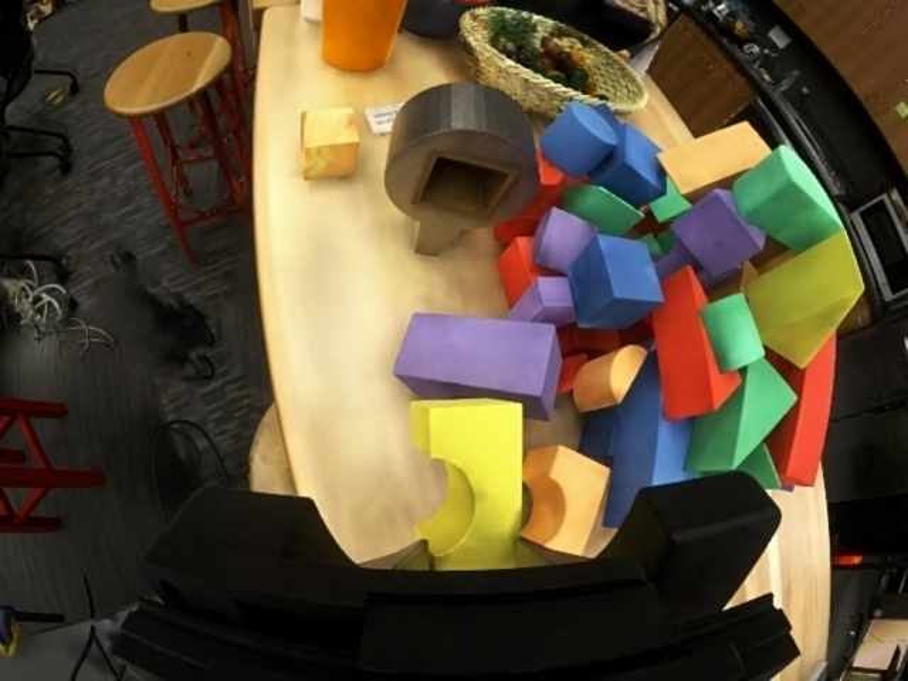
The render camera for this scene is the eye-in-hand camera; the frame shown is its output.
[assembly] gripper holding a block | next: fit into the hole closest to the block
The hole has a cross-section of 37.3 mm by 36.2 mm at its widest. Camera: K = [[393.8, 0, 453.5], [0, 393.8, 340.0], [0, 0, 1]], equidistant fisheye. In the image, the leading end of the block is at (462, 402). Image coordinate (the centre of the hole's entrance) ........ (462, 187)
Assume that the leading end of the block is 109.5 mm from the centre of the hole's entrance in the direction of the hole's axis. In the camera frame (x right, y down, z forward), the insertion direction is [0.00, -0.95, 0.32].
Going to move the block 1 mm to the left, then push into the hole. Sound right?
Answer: Not yet. That move goes the wrong way. Swing the block's rear end 13.9° toward the viewer, pivoting on its leading end. Move the block 1 mm to the right. Then push it straight in.
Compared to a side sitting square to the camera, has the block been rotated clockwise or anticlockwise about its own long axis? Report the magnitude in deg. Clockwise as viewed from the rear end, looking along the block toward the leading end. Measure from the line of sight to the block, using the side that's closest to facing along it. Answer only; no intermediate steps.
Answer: 18.8° clockwise
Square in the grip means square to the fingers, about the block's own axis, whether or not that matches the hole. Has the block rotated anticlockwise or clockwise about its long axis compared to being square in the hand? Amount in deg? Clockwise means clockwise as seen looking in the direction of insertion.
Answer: 19.1° clockwise
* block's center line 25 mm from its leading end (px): (463, 462)
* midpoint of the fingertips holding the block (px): (469, 546)
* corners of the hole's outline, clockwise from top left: (437, 156), (510, 173), (483, 213), (418, 201)
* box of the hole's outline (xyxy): [418, 156, 510, 213]
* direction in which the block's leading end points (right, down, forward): [-0.02, -1.00, 0.08]
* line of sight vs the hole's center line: 49.2°
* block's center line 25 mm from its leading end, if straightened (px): (463, 464)
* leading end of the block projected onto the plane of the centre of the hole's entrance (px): (461, 186)
